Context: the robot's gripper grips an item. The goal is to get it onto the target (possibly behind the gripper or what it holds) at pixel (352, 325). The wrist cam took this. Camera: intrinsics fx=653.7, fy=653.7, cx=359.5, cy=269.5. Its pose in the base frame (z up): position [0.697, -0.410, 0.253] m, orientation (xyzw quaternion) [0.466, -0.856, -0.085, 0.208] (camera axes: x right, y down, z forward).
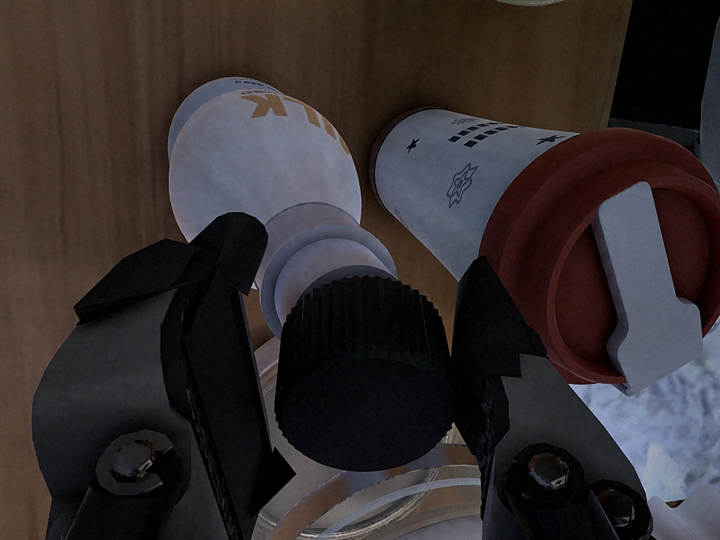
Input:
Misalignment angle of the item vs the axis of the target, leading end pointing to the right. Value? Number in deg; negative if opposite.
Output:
13.7
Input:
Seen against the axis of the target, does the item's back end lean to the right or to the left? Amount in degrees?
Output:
Left, 13.7°
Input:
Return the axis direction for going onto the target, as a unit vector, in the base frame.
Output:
[0.00, 0.00, -1.00]
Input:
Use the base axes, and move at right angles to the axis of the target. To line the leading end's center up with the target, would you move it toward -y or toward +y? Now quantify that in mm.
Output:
0 mm
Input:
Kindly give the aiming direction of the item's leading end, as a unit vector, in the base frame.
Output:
[0.11, -0.34, -0.93]
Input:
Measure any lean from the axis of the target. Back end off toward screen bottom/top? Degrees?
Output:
Toward screen bottom, 15.4°
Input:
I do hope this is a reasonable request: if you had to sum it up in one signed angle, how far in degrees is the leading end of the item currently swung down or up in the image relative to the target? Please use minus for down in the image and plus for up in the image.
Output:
+15.4°
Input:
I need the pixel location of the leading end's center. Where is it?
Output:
(363, 340)
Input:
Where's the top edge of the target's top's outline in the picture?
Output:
(352, 264)
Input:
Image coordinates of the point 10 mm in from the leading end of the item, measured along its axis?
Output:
(365, 378)
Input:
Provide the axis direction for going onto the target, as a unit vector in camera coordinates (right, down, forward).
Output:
[-0.28, -0.34, 0.90]
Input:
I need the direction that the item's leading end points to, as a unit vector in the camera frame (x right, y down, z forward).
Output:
[-0.03, -0.59, 0.81]
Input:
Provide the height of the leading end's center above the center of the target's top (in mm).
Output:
7 mm
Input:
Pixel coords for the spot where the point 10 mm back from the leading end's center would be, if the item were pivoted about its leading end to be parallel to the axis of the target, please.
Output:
(378, 364)
